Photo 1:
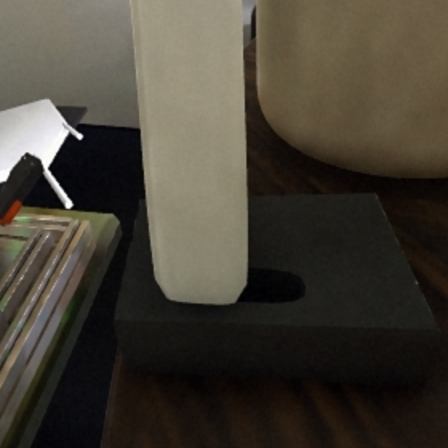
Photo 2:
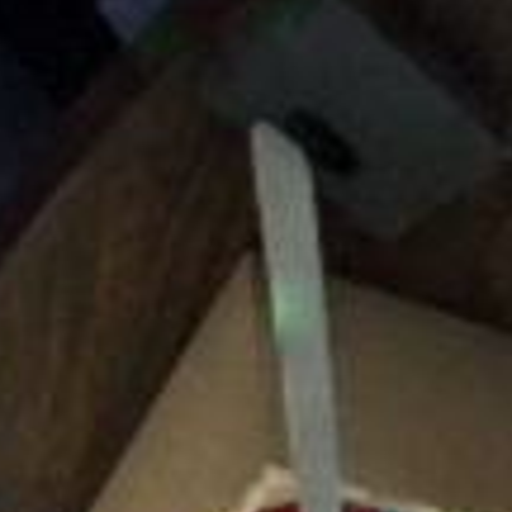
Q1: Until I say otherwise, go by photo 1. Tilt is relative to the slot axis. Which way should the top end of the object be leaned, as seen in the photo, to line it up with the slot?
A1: Left
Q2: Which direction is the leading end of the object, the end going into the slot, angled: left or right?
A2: left
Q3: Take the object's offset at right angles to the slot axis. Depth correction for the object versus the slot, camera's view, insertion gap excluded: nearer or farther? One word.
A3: farther
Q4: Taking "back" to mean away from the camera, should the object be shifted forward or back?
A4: back
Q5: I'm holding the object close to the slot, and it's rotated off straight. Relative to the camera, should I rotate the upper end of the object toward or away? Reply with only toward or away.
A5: away
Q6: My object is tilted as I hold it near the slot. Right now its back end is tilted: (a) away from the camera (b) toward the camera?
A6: b
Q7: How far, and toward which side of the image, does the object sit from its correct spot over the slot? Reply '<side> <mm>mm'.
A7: left 7.8mm
